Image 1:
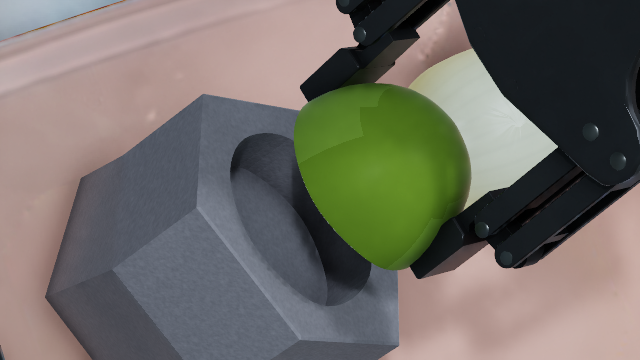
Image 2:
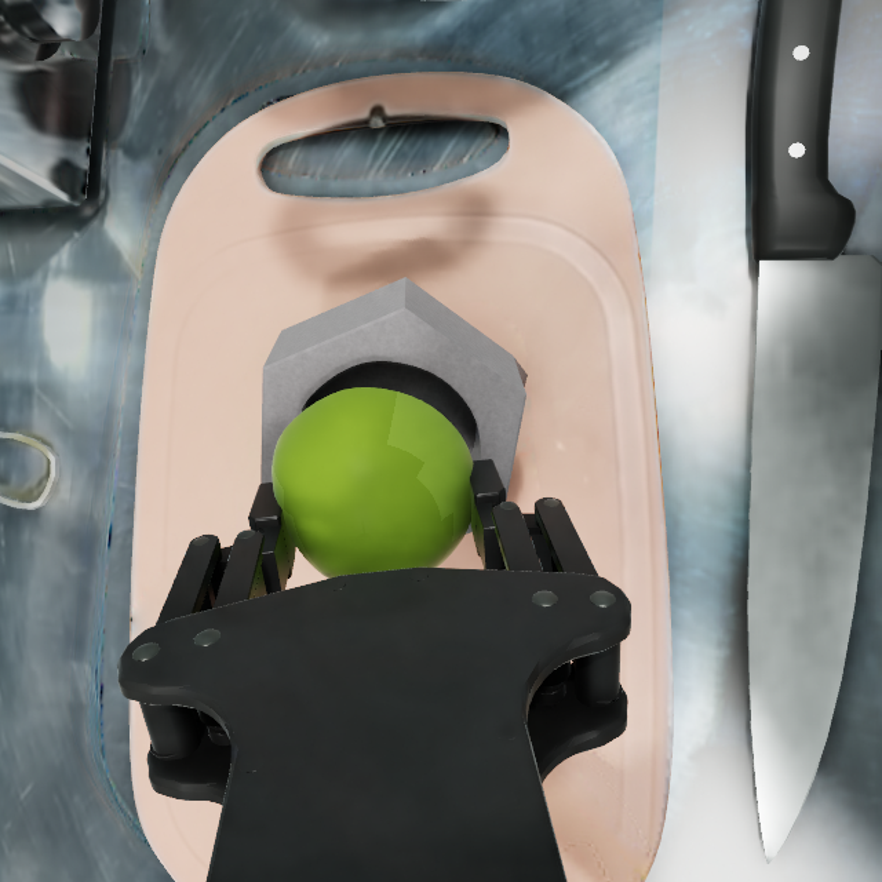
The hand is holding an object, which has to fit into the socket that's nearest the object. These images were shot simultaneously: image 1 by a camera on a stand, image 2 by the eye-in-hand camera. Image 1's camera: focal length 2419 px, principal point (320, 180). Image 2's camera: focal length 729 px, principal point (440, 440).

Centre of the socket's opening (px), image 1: (303, 219)
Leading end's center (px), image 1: (366, 184)
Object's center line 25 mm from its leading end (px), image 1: (432, 136)
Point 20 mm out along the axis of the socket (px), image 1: (355, 182)
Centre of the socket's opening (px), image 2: (389, 449)
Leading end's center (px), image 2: (375, 483)
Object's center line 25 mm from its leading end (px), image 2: (370, 534)
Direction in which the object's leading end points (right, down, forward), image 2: [-0.03, -0.43, 0.90]
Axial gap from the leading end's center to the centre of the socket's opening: 24.3 mm
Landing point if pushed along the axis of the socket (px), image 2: (379, 442)
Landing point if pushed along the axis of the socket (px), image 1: (302, 228)
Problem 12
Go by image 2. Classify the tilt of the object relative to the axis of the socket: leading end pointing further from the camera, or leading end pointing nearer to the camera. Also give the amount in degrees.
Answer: Further, 1 degree
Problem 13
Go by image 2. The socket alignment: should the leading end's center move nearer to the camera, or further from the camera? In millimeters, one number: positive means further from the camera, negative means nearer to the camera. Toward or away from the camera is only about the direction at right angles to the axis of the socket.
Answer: +2.3
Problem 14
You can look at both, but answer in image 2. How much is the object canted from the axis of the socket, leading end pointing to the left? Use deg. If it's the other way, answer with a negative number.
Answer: 0
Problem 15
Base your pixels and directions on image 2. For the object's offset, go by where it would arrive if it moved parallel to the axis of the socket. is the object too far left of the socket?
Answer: yes
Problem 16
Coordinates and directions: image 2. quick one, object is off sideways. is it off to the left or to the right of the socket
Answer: to the left
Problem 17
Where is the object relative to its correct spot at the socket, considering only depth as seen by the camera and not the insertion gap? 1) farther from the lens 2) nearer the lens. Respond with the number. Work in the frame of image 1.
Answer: 2
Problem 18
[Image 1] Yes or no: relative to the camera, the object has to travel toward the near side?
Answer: No
